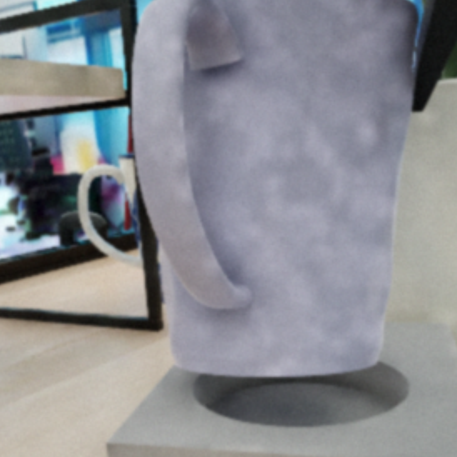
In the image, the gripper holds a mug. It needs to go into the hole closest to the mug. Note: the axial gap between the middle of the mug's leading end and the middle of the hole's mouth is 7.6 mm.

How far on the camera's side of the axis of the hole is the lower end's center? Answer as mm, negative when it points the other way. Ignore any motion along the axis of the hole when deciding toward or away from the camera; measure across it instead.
-2
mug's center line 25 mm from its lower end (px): (273, 286)

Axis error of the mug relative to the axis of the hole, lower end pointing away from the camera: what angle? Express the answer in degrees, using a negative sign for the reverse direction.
-11

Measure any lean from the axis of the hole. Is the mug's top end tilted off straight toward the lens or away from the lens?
Away from the lens, 11 degrees.
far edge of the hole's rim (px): (295, 350)
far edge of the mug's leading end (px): (274, 348)
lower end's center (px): (273, 360)
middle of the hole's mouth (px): (297, 382)
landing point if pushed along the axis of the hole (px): (274, 381)
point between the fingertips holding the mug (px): (399, 112)
